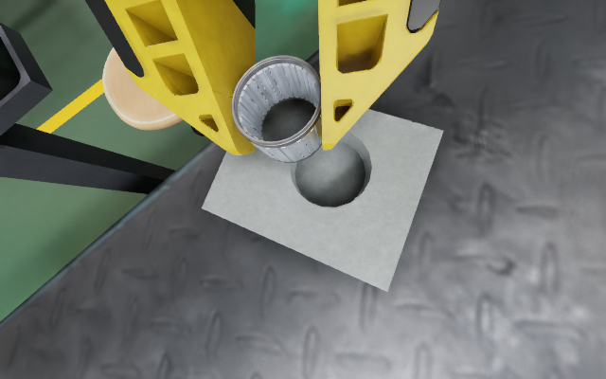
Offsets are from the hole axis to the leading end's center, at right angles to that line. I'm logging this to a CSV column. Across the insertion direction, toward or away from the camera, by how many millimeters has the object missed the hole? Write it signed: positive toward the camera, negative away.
-20.0

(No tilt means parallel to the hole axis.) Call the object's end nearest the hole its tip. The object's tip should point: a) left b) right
a

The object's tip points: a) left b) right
b

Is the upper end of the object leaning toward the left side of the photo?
Yes

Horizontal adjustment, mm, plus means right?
12.3 mm
